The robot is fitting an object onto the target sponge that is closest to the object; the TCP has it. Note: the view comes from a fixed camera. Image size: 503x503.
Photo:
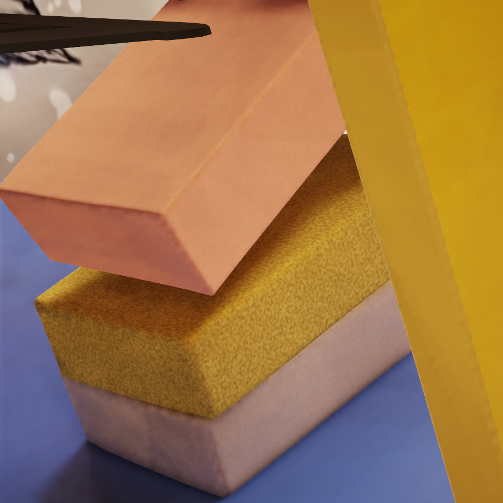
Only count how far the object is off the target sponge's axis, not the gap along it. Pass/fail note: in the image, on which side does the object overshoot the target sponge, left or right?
Right
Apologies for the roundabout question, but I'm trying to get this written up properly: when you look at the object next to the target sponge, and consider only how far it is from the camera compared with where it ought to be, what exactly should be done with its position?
Move it farther from the camera
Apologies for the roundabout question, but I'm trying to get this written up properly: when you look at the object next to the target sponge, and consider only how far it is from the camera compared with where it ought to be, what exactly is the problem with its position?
It's too close to the camera
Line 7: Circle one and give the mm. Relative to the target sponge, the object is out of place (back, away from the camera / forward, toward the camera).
Forward, toward the camera, 4.8 mm
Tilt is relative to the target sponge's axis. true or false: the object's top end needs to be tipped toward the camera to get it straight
false
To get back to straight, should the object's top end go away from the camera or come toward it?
Away
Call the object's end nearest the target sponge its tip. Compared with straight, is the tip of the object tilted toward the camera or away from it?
The tip is tilted 9.0° away from the camera.
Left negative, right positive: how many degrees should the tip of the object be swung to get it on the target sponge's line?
-11.7°
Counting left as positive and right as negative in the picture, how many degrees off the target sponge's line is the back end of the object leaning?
11.7°
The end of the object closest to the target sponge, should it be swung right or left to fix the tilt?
It should be swung left.
